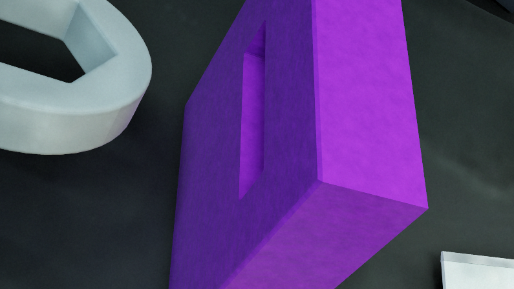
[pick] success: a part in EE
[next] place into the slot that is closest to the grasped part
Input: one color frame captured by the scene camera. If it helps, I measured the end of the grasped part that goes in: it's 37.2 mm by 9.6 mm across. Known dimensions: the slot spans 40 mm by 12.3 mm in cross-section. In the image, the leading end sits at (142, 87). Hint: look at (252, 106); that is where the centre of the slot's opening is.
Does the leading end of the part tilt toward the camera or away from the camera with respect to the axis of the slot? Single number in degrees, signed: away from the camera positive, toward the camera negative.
+3
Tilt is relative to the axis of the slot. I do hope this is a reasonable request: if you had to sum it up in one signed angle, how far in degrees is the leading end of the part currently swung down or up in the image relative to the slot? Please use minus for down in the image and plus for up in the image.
-3°
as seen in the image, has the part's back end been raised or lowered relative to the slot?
it's been raised.
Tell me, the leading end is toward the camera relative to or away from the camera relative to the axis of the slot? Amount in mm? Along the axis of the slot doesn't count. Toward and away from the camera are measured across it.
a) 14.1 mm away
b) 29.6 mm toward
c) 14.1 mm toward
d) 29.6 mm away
c
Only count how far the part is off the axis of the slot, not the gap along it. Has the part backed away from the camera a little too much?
No
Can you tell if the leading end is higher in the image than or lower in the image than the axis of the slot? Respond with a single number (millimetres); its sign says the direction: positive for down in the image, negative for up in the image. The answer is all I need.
+2.5
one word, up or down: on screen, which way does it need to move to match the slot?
up
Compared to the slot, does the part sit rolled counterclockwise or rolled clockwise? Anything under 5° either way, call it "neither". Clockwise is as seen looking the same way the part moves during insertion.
Counterclockwise
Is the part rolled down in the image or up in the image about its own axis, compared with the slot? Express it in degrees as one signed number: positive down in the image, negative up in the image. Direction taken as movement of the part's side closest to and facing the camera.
-14
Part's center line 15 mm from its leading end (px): (50, 57)
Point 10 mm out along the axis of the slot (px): (205, 92)
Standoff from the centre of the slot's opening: 23.7 mm
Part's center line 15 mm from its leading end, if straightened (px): (48, 61)
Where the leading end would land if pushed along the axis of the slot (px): (270, 124)
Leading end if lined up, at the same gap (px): (134, 71)
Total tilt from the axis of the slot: 4°
